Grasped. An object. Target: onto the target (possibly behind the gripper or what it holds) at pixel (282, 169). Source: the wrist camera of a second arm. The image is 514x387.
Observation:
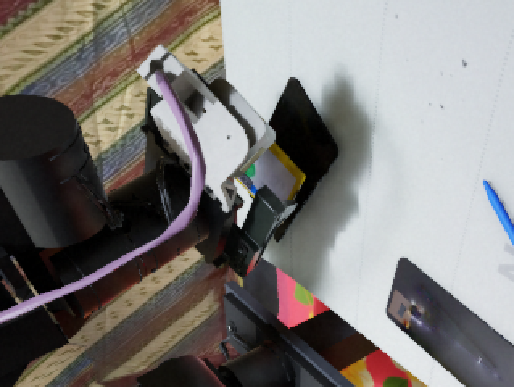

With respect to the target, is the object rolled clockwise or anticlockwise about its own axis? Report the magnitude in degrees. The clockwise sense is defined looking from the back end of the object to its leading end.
2° anticlockwise
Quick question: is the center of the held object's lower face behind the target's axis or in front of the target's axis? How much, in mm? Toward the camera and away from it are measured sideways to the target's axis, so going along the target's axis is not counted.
Hard to tell from this view: somewhere between 3.0 mm in front and 8.0 mm behind. I'd look again from closer, or from another side.
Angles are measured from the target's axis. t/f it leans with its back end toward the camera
true
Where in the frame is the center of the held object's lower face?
(268, 173)
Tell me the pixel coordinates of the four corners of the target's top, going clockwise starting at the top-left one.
(290, 72), (338, 153), (277, 244), (239, 181)
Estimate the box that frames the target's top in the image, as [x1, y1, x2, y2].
[239, 72, 338, 244]
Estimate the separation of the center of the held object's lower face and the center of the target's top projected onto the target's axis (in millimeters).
12.6
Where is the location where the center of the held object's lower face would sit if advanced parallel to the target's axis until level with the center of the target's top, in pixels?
(279, 170)
